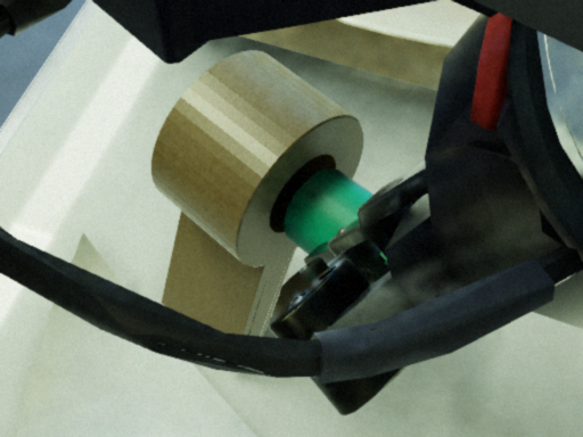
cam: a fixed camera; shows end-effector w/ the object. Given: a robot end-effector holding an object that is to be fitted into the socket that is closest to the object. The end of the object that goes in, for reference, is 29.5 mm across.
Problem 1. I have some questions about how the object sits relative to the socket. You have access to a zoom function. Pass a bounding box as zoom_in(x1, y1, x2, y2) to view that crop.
zoom_in(230, 100, 410, 280)
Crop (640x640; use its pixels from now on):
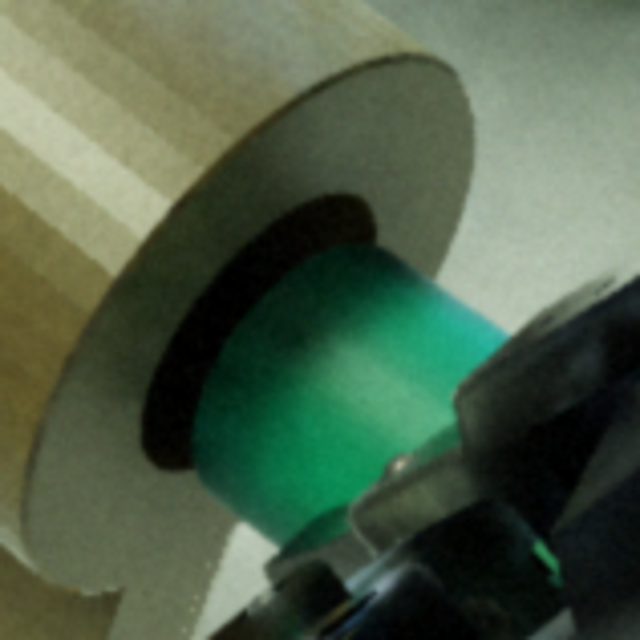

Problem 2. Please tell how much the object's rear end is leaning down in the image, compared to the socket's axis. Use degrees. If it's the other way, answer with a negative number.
-2

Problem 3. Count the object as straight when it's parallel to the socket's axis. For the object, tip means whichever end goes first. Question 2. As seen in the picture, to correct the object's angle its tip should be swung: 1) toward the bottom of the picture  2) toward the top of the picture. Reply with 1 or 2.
2

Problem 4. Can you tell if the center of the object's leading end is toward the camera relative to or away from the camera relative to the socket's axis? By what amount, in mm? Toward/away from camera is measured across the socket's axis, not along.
4 mm away

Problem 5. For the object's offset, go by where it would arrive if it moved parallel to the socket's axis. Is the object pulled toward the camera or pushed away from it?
pushed

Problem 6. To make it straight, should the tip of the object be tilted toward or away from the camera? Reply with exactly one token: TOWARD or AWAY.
TOWARD

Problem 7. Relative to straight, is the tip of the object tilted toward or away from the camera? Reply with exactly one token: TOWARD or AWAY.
AWAY

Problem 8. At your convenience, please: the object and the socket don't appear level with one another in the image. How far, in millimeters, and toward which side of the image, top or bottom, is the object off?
Toward the bottom, 1 mm

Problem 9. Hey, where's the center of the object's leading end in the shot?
(300, 374)

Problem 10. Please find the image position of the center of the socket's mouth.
(260, 334)

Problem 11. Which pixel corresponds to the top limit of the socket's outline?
(366, 200)

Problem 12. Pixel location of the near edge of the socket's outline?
(204, 289)

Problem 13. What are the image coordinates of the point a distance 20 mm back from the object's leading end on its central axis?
(448, 480)

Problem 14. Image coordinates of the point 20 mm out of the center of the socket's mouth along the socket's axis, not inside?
(413, 455)

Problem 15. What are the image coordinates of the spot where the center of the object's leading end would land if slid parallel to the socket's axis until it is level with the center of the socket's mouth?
(268, 349)

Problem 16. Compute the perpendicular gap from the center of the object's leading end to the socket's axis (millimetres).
4
